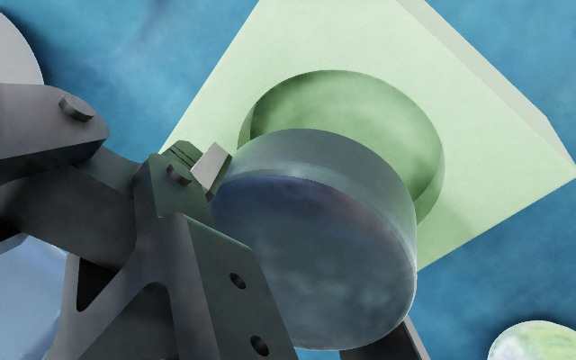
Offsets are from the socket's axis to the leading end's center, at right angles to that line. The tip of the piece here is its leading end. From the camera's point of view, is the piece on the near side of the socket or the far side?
The far side.
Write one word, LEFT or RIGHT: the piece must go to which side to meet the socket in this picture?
RIGHT
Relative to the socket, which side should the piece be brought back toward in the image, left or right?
Right
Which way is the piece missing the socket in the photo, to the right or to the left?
It's missing it to the left.
